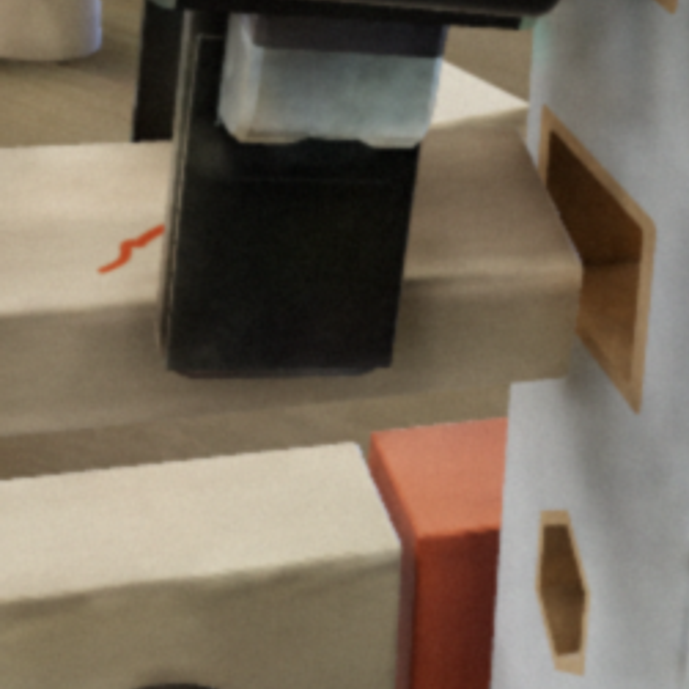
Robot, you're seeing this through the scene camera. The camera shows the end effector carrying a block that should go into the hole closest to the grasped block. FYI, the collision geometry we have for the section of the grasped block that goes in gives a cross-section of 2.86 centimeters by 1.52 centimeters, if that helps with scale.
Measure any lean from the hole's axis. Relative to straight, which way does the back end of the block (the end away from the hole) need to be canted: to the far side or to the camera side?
Camera side

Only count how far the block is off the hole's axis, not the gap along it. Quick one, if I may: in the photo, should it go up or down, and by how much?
Down, 0.8 mm

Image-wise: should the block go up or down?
Down

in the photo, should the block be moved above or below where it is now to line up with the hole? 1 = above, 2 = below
2

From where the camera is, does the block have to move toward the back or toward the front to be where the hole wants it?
front

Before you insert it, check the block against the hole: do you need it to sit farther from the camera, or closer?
Closer
